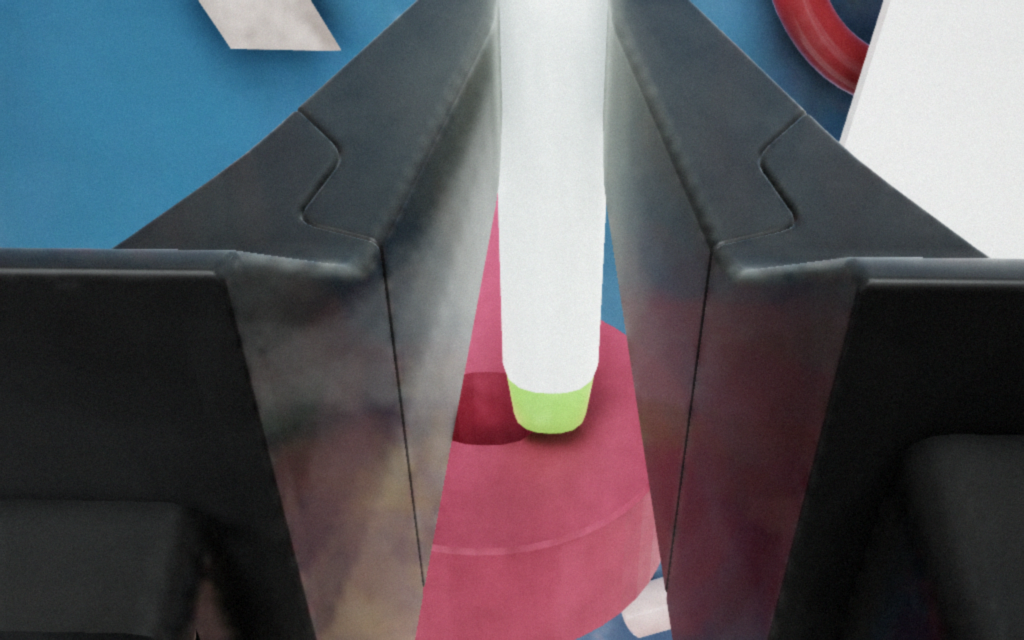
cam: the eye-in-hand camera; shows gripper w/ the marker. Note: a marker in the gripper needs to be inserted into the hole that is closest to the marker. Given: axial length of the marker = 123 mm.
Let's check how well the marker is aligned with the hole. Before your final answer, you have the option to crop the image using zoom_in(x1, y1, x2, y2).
zoom_in(310, 30, 830, 550)
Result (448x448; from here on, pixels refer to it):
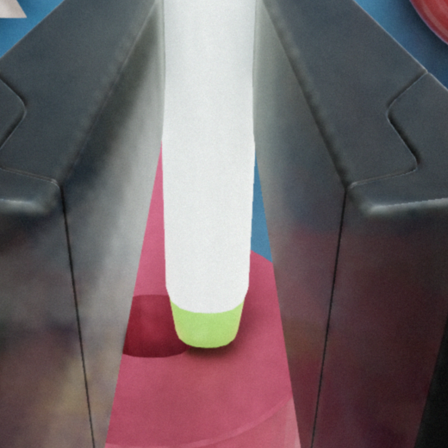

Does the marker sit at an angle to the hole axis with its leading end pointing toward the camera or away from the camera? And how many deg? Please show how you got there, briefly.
Leading end at (206, 327)
50 mm back along its center line: (209, 45)
If it were straight, that would be at (208, 11)
The difference has a component of 29.1 px toward the camera
At about 3.84 px/mm, that's 29.1 / 3.84 = 7.6 mm
Its rear end leans asin(7.6 / 50) = 9° that way, so its leading end points away from the camera
=> Away, 9 degrees

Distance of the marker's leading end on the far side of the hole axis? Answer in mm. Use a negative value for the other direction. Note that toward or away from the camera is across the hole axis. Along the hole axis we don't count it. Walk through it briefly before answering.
Leading end at (206, 327), hole at (152, 325)
Gap along the axis ≈ 3.0 mm
Pushed straight in, it lands at (206, 342)
Its miss has a component of 17.9 px toward the camera
Scale that way ≈ 4.47 px/mm
Offset = 17.9 / 4.47 = 4.0 mm
=> -4.0
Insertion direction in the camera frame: [0.01, 0.79, 0.61]
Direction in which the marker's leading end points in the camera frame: [0.02, 0.69, 0.72]
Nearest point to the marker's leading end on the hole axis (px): (152, 310)
